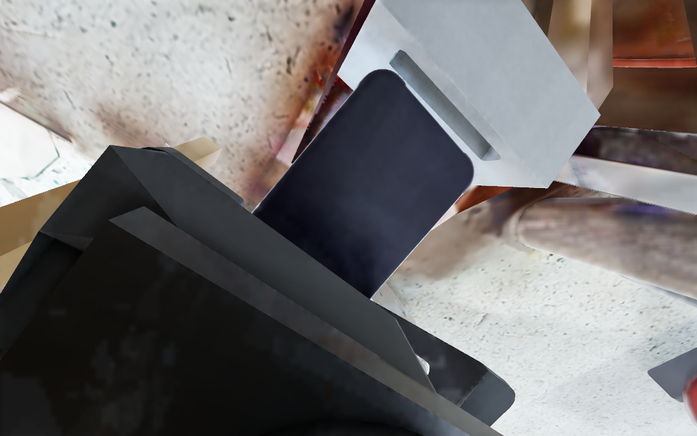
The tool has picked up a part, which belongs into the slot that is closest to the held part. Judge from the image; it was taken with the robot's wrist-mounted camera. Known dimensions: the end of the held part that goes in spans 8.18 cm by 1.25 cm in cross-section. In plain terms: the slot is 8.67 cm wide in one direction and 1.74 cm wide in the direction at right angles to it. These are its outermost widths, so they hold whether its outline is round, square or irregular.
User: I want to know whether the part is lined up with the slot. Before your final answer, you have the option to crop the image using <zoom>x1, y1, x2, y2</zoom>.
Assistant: <zoom>150, 0, 580, 430</zoom>
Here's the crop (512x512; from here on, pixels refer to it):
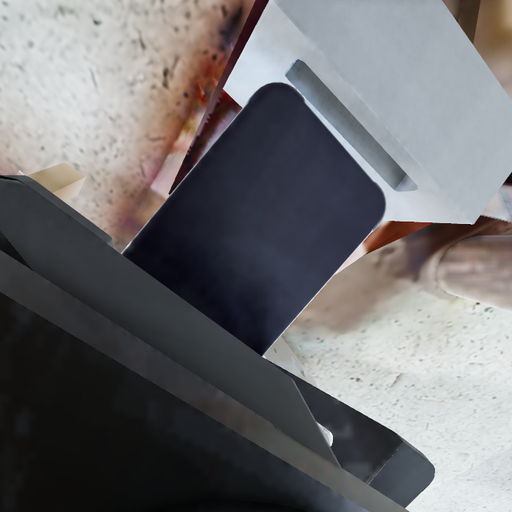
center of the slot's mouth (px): [354, 133]
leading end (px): [337, 143]
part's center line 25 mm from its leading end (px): [300, 186]
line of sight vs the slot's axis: 59°
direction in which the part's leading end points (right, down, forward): [0.65, -0.76, -0.04]
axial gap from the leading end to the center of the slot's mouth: 14.9 mm
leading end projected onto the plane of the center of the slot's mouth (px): [357, 116]

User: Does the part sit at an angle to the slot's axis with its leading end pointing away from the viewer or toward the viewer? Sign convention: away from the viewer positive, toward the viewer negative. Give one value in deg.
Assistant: -3

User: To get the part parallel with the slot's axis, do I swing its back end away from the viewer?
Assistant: no

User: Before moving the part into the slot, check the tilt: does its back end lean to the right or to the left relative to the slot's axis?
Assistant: left

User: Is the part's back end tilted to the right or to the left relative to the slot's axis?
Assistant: left

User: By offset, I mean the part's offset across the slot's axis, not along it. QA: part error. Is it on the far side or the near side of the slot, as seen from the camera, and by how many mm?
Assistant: Near side, 11.9 mm

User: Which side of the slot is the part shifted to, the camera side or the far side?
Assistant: The camera side, 11.9 mm.
